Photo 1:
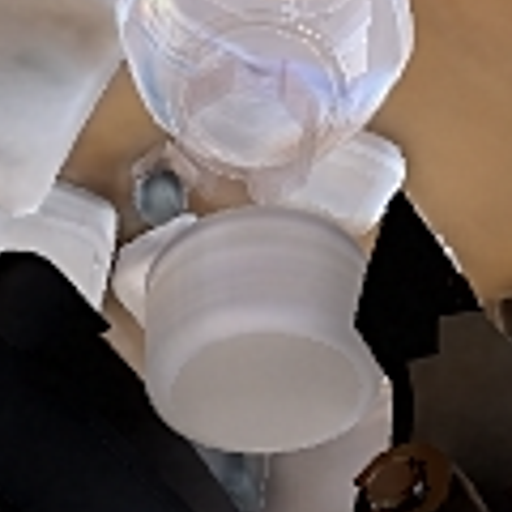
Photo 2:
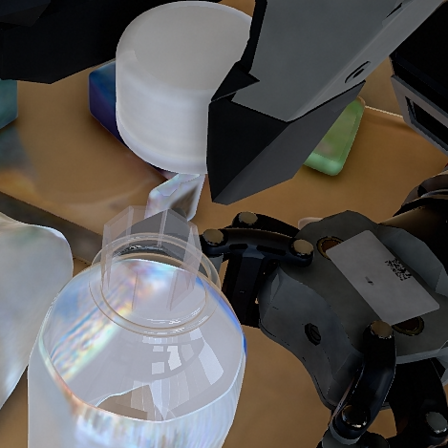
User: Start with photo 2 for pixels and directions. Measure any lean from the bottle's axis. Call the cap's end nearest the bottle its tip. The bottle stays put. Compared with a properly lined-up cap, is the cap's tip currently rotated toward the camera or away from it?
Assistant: The tip is rotated 8° away from the camera.

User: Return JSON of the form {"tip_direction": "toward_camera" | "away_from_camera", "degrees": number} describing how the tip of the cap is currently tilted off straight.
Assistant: {"tip_direction": "away_from_camera", "degrees": 8}

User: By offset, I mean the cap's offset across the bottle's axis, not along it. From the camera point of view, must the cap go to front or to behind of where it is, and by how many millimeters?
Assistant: To behind, 3.0 mm

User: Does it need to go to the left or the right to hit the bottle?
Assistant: left

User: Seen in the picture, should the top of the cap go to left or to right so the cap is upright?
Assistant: right
